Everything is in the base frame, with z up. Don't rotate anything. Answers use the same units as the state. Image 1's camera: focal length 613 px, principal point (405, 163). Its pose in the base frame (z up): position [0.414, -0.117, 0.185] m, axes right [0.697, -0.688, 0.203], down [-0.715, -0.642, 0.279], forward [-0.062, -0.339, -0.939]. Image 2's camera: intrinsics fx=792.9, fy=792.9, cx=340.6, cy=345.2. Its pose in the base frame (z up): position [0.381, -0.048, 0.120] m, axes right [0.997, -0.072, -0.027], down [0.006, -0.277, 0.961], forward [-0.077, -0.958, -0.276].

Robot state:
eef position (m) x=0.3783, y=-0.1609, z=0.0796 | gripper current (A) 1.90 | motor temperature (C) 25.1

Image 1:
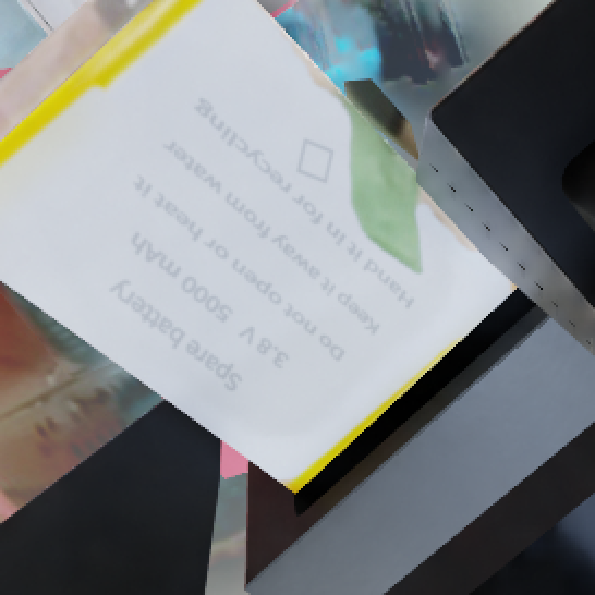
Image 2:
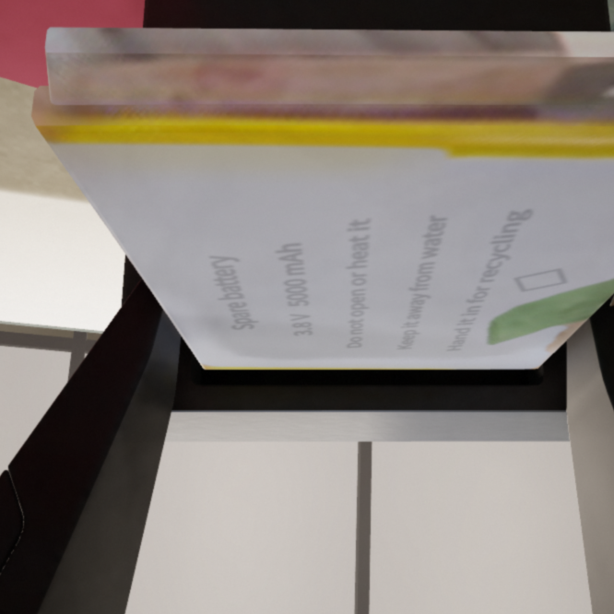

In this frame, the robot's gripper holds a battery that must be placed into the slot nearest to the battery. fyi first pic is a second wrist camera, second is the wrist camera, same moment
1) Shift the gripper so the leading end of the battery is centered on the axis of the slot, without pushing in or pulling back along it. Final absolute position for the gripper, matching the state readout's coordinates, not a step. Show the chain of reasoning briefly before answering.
Now at x=0.3783, y=-0.1609, z=0.0796
Move by x=-0.0004, y=0.0000, z=-0.0004
x: 0.3783 - 0.0004 = 0.3779
y: -0.1609 + 0.0000 = -0.1609
z: 0.0796 - 0.0004 = 0.0792
=> x=0.3779, y=-0.1609, z=0.0792
